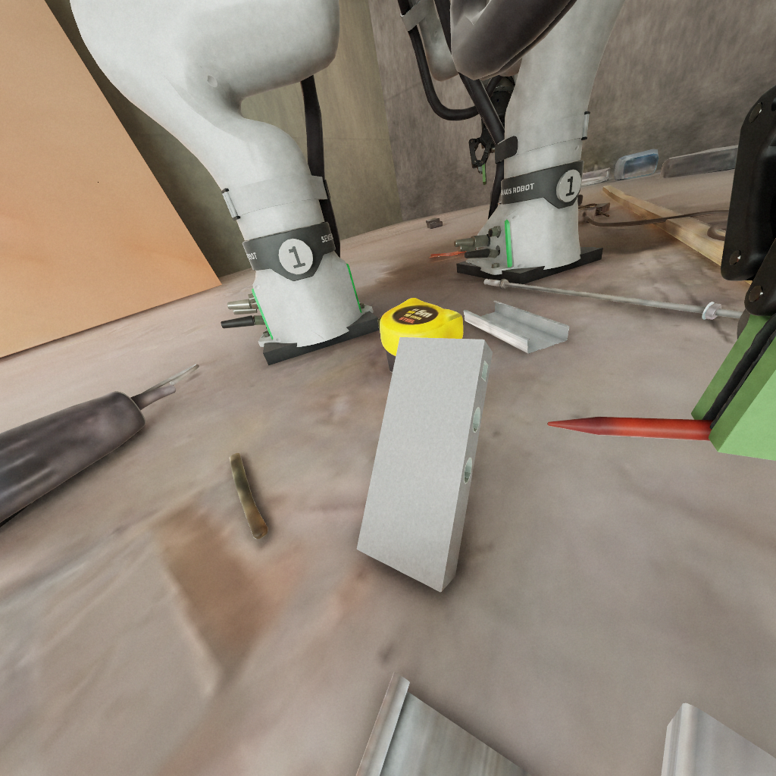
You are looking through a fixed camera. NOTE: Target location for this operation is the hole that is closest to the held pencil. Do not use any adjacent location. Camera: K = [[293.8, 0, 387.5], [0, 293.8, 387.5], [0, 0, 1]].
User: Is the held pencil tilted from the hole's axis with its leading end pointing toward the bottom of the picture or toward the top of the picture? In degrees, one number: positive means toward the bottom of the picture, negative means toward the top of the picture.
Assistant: 7.6
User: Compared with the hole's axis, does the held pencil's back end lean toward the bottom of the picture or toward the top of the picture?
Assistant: Up
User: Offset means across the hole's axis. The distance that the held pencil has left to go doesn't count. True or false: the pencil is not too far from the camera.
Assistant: True
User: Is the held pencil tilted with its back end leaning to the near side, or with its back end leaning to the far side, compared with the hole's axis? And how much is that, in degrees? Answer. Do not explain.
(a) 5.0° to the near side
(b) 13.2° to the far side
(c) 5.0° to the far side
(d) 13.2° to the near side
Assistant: c
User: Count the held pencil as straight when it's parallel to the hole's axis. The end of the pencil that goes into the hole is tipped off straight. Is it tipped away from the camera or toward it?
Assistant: toward
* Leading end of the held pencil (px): (547, 423)
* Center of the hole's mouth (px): (476, 419)
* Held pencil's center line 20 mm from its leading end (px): (606, 426)
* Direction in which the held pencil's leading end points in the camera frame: [-0.90, 0.01, 0.44]
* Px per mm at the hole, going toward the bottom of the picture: 2.1
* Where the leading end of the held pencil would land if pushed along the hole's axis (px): (476, 412)
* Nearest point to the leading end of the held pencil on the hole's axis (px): (546, 431)
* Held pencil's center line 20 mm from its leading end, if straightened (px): (607, 433)
